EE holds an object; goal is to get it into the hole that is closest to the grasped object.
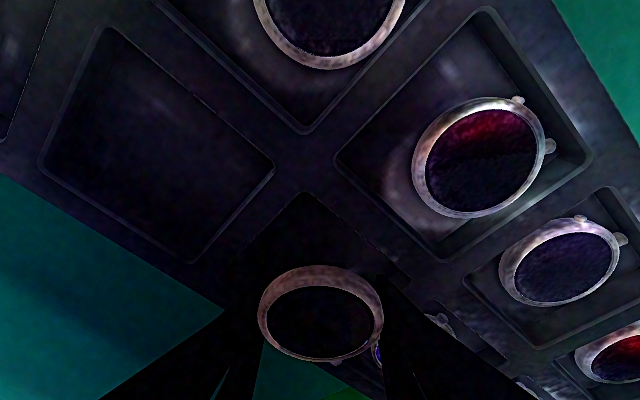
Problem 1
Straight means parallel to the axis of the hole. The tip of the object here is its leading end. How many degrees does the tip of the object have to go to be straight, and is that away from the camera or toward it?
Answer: 2°, away from the camera
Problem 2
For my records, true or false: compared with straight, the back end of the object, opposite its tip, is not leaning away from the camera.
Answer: False
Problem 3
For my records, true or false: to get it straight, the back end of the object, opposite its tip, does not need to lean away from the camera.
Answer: True
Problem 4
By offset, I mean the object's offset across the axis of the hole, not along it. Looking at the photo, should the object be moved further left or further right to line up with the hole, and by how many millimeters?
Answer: Further left, 3.4 mm
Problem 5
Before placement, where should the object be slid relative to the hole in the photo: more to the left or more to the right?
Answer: It should be slid more to the left.
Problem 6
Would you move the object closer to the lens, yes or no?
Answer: No
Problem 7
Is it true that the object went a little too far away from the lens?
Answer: No
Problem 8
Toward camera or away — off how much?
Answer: 1.9 mm toward the camera.
